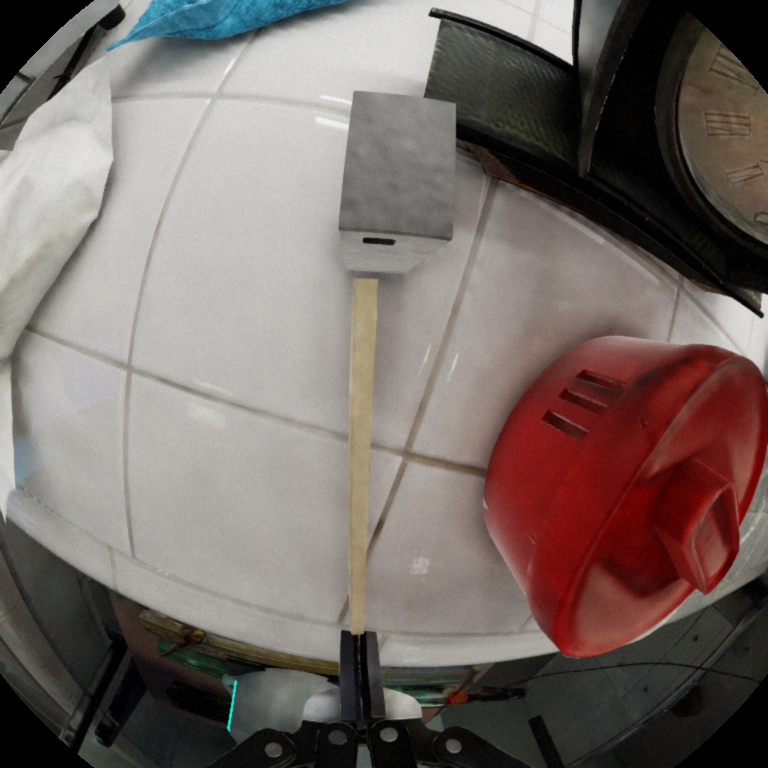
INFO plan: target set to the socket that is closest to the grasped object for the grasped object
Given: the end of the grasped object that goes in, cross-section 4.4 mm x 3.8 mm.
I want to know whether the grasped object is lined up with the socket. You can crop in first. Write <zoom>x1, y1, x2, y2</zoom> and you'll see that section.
<zoom>220, 160, 500, 440</zoom>
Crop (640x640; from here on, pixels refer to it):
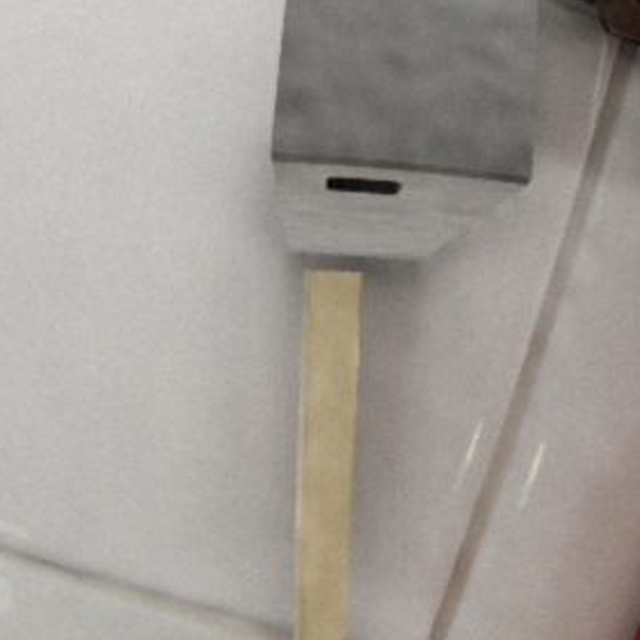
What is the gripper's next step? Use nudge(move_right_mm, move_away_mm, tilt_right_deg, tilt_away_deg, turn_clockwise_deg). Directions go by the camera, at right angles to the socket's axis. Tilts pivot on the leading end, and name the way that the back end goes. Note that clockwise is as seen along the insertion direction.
nudge(2.0, -2.5, -1, -7, -10)
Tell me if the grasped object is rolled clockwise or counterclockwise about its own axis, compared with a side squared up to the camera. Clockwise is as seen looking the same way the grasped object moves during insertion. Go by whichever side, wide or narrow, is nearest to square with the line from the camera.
clockwise
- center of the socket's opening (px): (363, 186)
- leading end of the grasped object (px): (333, 271)
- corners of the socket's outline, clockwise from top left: (327, 176), (404, 182), (396, 195), (325, 190)
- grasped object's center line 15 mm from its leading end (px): (325, 445)
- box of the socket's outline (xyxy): [325, 176, 404, 195]
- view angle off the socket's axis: 78°
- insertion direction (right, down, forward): [0.07, -0.98, -0.21]
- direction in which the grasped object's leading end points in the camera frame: [0.06, -0.94, -0.33]
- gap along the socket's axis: 6.9 mm
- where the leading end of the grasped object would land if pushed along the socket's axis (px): (338, 190)
